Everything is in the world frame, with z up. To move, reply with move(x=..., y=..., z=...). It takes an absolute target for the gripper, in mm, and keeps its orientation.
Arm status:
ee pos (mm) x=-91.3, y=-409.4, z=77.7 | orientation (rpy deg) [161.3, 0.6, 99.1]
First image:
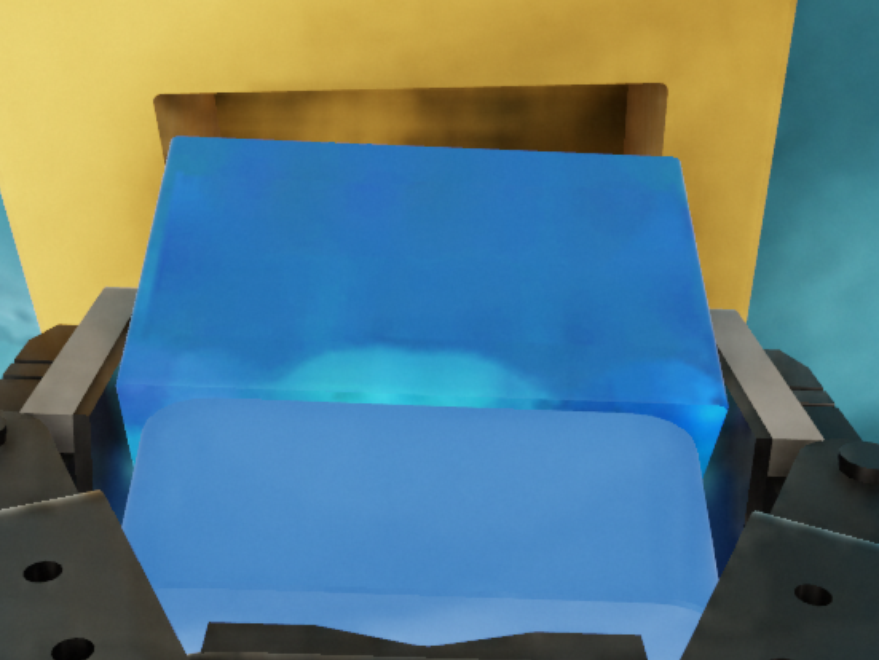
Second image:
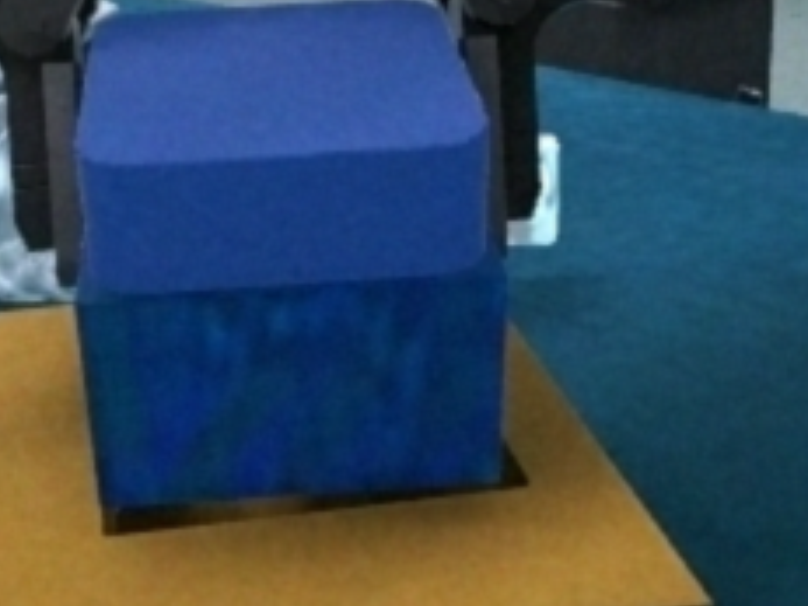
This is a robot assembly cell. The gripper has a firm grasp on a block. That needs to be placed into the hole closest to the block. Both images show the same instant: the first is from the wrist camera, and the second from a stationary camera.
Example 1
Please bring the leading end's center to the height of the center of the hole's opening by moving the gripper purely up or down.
move(x=-91.3, y=-409.4, z=71.3)
